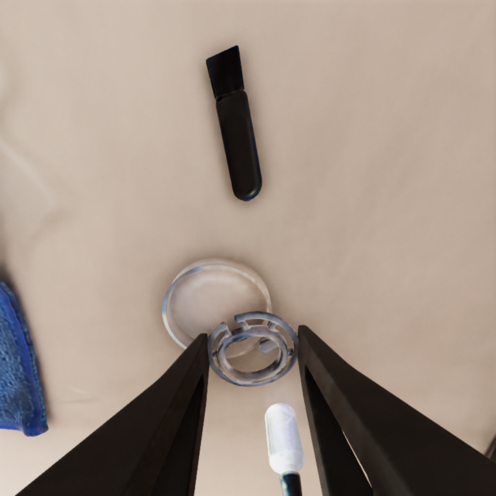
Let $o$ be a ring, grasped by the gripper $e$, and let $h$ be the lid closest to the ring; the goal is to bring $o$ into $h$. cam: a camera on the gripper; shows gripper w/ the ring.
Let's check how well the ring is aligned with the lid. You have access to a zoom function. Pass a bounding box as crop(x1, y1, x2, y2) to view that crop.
crop(100, 160, 360, 420)
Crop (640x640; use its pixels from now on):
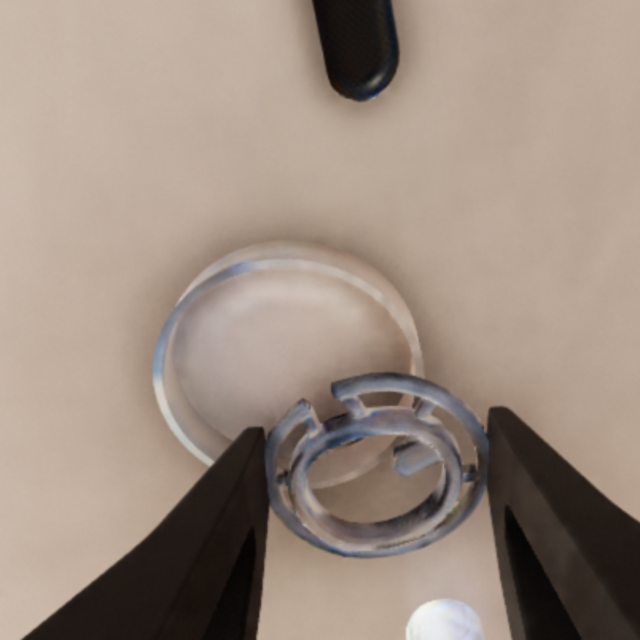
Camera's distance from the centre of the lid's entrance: 11.9 cm
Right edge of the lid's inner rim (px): [416, 391]
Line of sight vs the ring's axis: 45 deg
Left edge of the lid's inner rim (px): [160, 374]
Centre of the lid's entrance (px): [289, 382]
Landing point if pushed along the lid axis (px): [371, 431]
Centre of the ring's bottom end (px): [372, 465]
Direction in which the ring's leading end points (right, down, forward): [-0.01, -0.41, 0.91]
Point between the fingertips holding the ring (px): [375, 445]
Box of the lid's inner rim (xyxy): [162, 267, 415, 484]
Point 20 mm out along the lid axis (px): [274, 462]

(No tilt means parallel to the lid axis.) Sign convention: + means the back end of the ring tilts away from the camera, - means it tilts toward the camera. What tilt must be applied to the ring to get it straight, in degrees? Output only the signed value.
-4

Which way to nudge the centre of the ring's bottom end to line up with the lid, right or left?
Left

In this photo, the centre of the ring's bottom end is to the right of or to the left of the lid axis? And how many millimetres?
Right, 15.3 mm

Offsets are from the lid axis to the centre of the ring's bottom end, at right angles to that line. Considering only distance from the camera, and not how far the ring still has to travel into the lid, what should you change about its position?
Move it closer to the camera

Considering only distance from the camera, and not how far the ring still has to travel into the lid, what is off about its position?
It is too far from the camera
